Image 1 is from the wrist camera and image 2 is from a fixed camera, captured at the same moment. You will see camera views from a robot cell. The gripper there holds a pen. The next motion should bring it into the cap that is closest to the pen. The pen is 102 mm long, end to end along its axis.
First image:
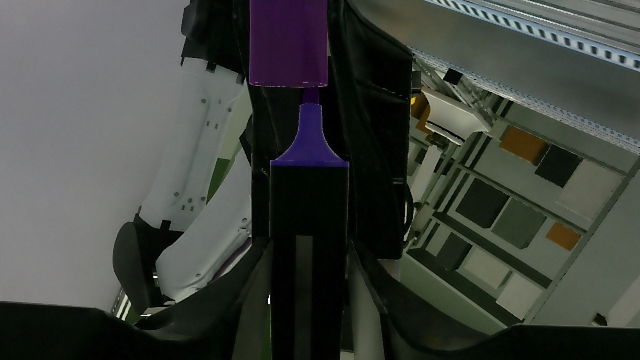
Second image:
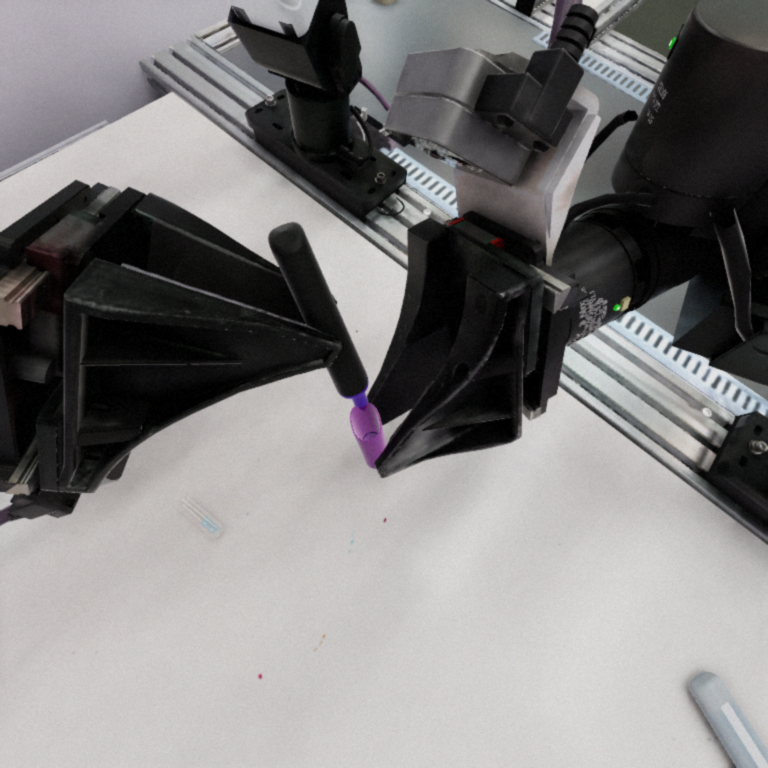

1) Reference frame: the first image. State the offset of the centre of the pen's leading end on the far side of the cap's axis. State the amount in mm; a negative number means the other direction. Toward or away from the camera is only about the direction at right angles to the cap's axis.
0.2

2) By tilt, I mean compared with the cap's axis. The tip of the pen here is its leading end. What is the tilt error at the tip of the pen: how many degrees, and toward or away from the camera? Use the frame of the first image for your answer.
4° away from the camera

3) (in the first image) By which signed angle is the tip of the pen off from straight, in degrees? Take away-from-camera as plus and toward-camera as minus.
+4°

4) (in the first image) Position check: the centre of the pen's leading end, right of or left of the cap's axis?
Right
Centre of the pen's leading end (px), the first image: [311, 86]
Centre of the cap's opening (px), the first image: [288, 84]
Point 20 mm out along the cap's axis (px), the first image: [288, 142]
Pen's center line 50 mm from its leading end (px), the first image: [308, 229]
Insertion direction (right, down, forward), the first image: [0.02, -0.99, -0.12]
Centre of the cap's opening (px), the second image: [365, 420]
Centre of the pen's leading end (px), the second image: [364, 409]
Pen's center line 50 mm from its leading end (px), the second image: [334, 343]
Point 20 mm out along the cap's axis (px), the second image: [357, 396]
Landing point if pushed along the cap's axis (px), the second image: [364, 409]
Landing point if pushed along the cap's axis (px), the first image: [311, 85]
